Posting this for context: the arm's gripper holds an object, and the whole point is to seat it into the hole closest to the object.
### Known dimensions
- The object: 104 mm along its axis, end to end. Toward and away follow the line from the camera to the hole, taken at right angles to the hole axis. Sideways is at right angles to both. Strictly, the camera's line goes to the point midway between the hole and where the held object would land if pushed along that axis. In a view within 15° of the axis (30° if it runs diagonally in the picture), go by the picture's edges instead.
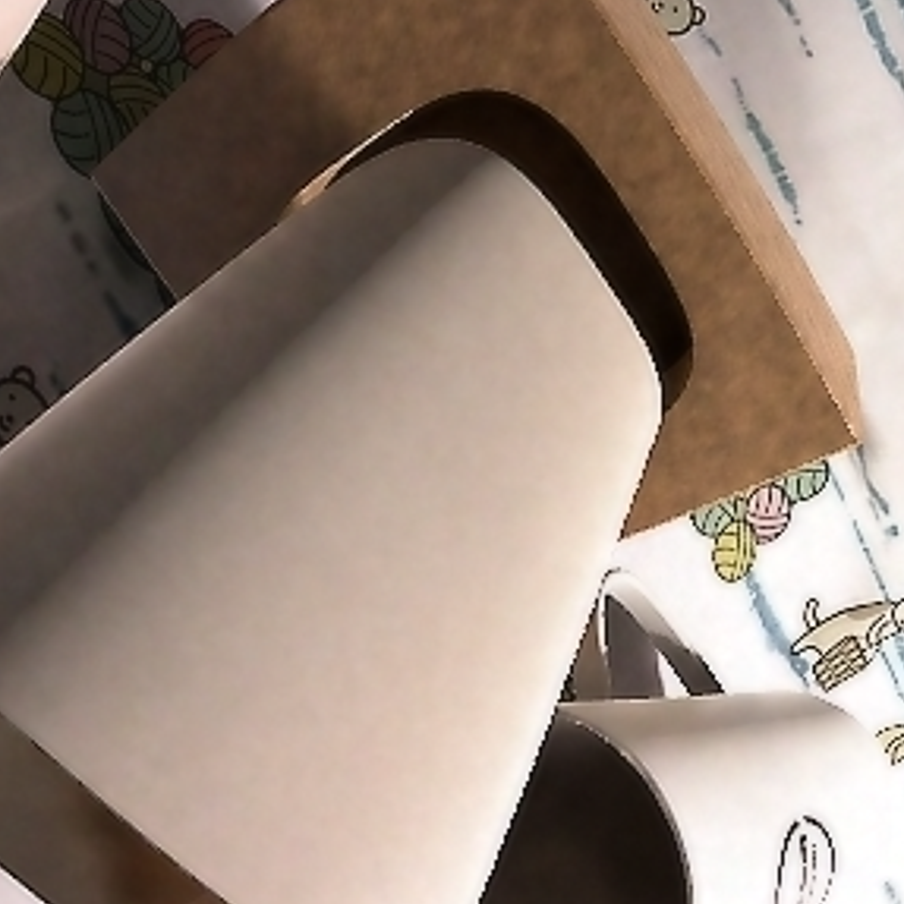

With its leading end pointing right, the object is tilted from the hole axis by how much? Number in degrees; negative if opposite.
1
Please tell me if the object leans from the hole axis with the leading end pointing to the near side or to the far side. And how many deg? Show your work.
If it were straight, the object would be seen about 33° from end-on
It's seen about 41° from end-on
Its back end leans 41 - 33 = 8° to the far side, so its leading end points to the near side
Answer: near side, 8°
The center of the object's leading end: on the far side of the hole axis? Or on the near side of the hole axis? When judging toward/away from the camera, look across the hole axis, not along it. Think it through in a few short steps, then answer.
Leading end at (448, 340), hole at (468, 312)
Gap along the axis ≈ 5.1 mm
Pushed straight in, it lands at (457, 327)
Its miss has a component of 18.9 px to the far side
Scale that way ≈ 4.88 px/mm
Offset = 18.9 / 4.88 = 3.9 mm
Answer: far side
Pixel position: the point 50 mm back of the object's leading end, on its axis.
(299, 536)
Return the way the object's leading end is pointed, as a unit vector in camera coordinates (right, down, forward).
[0.34, -0.52, 0.79]
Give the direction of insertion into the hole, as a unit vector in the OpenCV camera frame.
[0.26, -0.44, 0.86]
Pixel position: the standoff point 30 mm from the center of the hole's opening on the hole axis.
(405, 397)
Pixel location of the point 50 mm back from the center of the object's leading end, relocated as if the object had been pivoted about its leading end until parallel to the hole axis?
(321, 513)
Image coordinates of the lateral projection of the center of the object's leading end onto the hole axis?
(459, 325)
